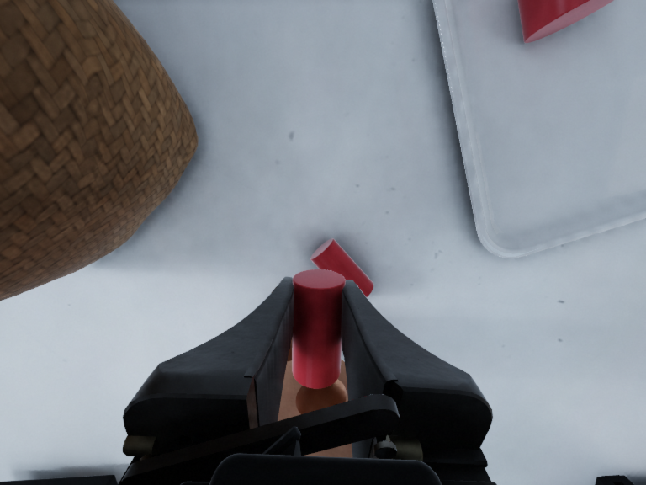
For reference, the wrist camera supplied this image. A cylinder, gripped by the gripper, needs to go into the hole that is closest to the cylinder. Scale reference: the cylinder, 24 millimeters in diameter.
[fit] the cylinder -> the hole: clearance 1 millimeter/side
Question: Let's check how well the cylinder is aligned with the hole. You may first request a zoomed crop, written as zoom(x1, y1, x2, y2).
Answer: zoom(220, 230, 470, 480)
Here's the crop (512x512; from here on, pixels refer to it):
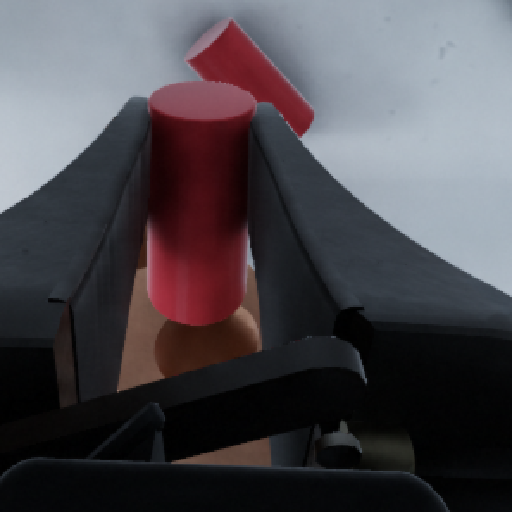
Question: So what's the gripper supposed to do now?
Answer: Tilt the cylinder's rear end 11° to the left, pivoting on its leading end. Move the cylinder 1.7 mm toward the viewer. Then slide it straight in.
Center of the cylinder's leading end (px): (196, 286)
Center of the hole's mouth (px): (206, 339)
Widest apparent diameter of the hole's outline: 107 px
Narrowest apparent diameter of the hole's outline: 87 px
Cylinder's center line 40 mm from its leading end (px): (201, 135)
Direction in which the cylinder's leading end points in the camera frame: [-0.03, 0.97, 0.23]
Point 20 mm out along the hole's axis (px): (193, 271)
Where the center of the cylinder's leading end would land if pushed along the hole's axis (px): (205, 333)
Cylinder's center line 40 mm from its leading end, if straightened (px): (168, 137)
